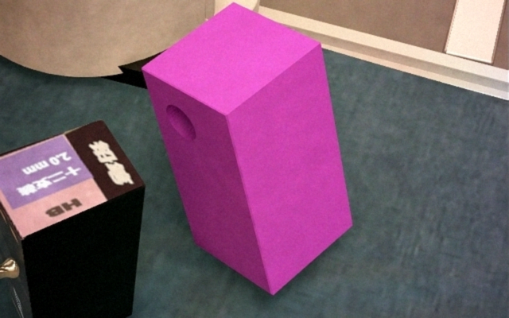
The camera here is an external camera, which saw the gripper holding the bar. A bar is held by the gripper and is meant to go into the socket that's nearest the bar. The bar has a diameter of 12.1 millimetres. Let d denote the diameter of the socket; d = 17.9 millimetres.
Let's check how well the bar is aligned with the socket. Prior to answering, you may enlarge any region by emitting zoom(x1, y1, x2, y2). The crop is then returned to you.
zoom(0, 28, 290, 318)
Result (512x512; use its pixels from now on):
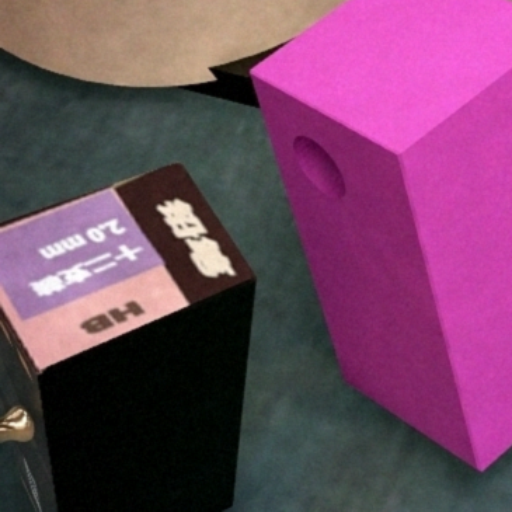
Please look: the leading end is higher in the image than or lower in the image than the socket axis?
lower
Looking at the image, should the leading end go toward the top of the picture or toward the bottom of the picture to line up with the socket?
up
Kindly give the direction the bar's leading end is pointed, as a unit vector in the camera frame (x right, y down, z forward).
[0.80, -0.22, 0.57]
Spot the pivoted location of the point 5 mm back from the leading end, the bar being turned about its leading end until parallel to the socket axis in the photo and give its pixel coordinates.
(11, 435)
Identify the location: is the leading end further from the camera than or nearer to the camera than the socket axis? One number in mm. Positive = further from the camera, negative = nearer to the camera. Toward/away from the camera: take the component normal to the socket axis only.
3.0
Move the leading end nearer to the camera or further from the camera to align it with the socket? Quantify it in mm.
3.0 mm nearer
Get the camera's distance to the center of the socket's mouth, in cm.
50.0 cm
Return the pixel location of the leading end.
(29, 421)
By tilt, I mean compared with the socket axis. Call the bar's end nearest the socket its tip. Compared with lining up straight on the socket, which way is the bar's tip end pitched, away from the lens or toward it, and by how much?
Away from the lens, 10°
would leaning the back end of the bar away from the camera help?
yes
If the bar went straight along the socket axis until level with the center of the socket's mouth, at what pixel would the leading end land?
(330, 190)
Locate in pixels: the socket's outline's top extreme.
(296, 137)
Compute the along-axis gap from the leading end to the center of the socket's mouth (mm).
90.6
